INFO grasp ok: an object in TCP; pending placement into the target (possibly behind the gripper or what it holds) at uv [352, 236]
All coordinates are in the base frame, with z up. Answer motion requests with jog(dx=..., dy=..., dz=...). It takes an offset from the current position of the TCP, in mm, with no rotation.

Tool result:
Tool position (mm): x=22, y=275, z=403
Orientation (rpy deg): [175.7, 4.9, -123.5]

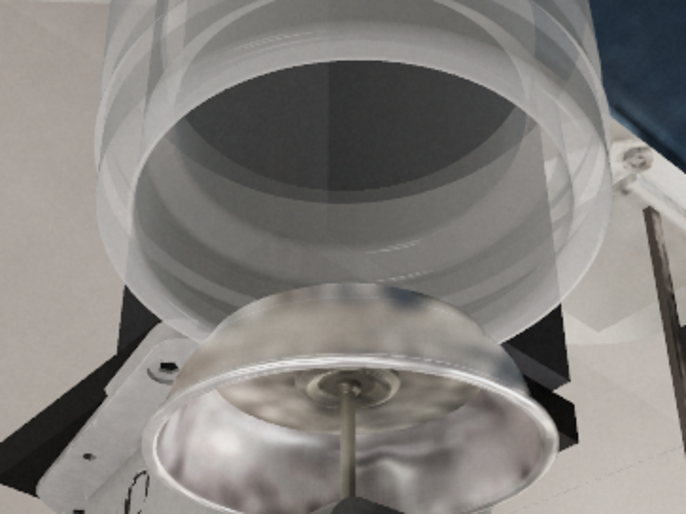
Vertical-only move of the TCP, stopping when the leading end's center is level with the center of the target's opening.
jog(dx=0, dy=0, dz=-13)

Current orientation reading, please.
[175.7, 4.9, -123.5]

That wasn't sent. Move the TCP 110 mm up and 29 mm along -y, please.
jog(dx=0, dy=-29, dz=110)
